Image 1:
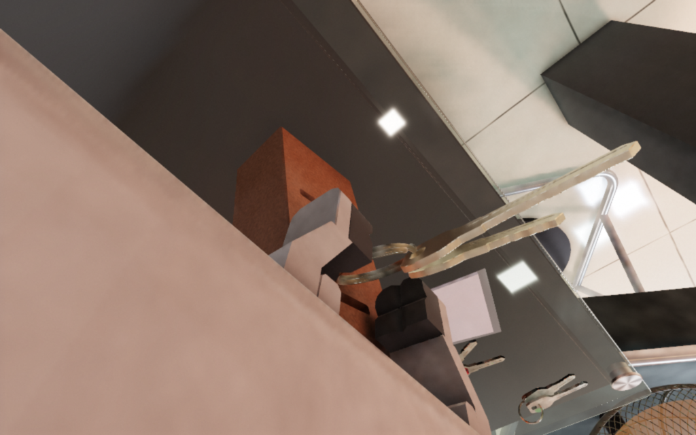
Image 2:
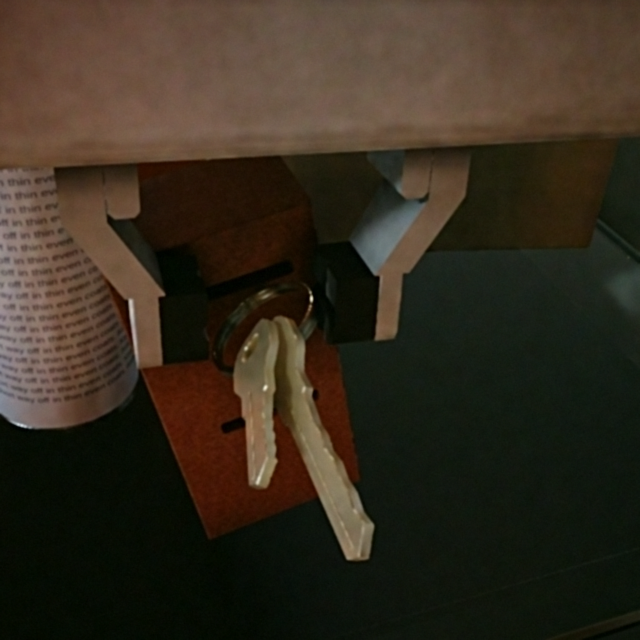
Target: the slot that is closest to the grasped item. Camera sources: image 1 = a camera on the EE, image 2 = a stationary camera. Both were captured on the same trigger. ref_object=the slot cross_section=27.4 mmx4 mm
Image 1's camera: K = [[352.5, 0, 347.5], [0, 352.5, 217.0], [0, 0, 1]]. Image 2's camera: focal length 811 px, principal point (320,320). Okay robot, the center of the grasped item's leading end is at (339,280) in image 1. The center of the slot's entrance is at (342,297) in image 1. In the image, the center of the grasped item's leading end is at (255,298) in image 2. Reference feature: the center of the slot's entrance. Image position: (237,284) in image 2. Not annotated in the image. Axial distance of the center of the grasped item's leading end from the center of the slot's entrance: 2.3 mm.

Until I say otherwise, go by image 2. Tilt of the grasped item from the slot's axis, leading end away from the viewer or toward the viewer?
Away
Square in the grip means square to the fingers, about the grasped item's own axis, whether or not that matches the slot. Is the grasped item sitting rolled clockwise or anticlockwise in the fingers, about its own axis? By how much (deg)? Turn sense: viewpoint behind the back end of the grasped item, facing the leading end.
34° anticlockwise
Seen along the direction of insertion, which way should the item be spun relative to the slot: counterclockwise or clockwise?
It should be spun clockwise.
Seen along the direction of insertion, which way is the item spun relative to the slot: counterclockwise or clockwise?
It's spun counterclockwise.
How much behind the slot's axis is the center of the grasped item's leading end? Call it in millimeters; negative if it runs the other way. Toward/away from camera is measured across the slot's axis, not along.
4
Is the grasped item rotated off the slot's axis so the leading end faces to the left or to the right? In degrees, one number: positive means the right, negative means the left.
5
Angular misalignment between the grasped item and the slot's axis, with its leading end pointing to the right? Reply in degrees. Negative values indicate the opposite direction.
5
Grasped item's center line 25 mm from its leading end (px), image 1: (409,249)
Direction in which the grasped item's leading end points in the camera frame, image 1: [-0.82, 0.43, 0.39]
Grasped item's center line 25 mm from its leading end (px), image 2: (274,358)
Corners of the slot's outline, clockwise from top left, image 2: (177,297), (291,258), (294,272), (181,311)
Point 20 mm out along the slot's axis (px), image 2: (262,336)
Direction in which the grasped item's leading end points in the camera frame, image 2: [-0.22, -0.51, 0.83]
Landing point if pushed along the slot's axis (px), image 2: (252,292)
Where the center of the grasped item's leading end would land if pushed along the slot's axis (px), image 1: (334,284)
